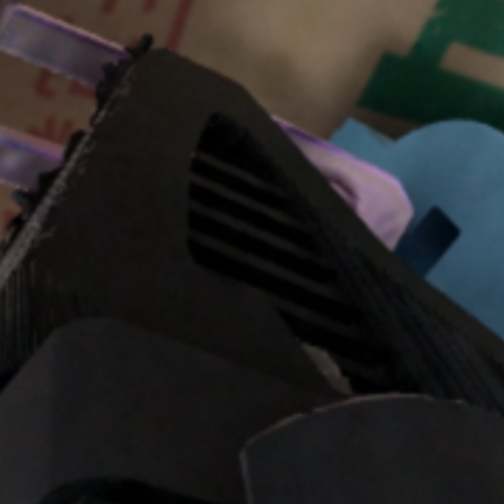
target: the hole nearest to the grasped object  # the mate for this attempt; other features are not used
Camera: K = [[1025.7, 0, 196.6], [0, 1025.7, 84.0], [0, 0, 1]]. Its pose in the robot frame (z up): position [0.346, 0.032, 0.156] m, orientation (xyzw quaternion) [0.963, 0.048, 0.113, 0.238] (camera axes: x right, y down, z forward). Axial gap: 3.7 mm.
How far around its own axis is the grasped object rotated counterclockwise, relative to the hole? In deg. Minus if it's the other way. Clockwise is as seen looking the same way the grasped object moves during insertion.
11.1
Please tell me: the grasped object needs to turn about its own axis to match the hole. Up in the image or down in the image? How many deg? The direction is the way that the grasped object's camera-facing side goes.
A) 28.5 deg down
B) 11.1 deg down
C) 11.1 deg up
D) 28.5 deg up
B
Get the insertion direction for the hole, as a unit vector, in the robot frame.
[0.90, -0.43, 0.00]
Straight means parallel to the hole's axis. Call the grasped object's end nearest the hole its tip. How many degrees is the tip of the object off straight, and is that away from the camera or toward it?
5.0°, away from the camera
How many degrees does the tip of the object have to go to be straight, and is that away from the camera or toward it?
5.0°, toward the camera
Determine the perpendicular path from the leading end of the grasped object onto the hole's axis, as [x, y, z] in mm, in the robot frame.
[-0.7, -1.5, 4.6]
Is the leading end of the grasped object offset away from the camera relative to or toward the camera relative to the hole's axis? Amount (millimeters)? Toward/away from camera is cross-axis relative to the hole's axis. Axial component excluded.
Away, 4 mm
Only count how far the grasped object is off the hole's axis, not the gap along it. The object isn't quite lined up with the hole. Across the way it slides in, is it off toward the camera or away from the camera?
away
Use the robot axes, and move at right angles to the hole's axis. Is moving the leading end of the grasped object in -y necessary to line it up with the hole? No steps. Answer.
Yes
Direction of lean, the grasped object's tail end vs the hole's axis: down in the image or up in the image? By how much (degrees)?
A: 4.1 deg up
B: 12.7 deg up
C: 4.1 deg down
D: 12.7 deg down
C
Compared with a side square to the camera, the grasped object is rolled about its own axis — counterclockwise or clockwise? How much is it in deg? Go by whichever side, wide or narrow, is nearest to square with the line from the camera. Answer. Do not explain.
Clockwise, 15.2 deg
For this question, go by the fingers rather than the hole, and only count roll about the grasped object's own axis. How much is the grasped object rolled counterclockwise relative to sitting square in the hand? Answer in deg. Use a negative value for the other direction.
19.9
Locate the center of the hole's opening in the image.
(408, 265)
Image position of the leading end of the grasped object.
(385, 230)
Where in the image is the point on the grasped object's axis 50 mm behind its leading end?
(108, 128)
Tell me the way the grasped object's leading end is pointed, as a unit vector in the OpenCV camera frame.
[0.81, 0.33, 0.49]
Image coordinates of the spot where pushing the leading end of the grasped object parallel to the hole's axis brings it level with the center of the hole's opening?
(403, 239)
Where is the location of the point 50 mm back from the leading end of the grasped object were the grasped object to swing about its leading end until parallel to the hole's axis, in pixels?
(107, 98)
